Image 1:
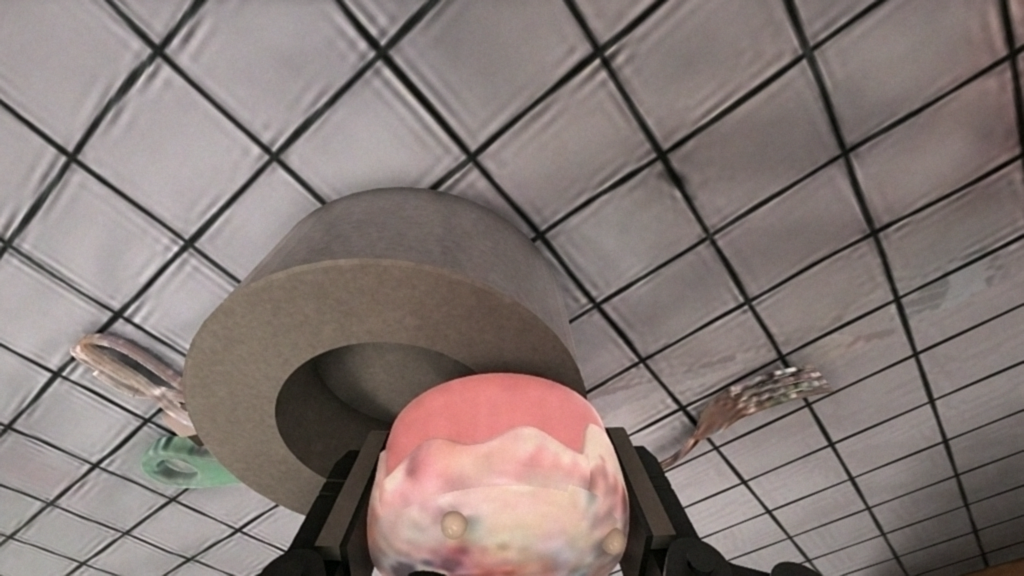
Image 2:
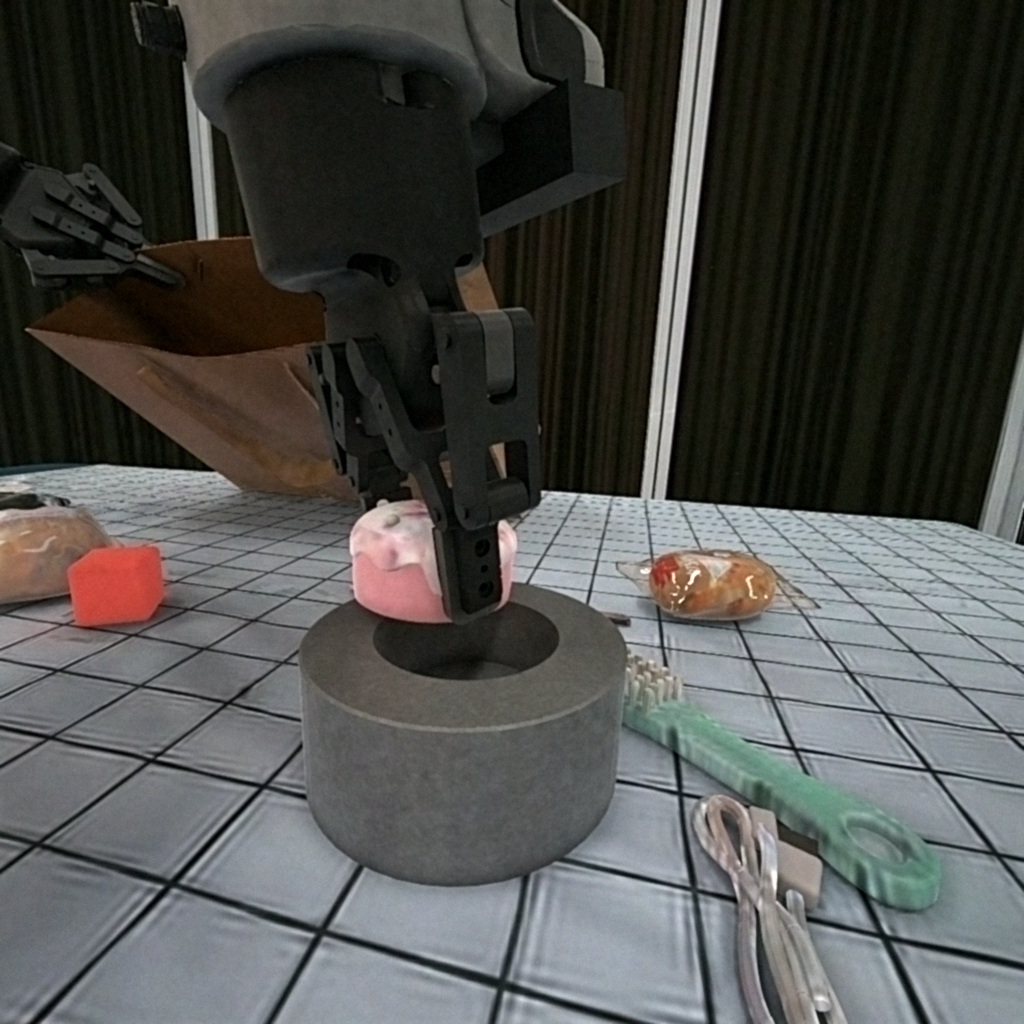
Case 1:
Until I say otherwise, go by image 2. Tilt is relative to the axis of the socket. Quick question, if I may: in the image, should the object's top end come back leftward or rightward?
It should come back 2.1° leftward.
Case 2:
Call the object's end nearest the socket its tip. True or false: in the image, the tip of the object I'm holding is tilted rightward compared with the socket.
False
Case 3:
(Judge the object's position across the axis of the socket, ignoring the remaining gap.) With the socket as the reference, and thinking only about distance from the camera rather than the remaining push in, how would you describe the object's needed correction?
Closer to the camera
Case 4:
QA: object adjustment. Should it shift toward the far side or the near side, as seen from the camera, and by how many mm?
Near side, 28.1 mm
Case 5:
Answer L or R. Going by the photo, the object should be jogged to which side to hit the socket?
R
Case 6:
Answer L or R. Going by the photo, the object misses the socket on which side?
L
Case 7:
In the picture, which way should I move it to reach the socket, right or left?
right
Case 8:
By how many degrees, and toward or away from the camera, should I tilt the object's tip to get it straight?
1.7 degrees, away from the camera.
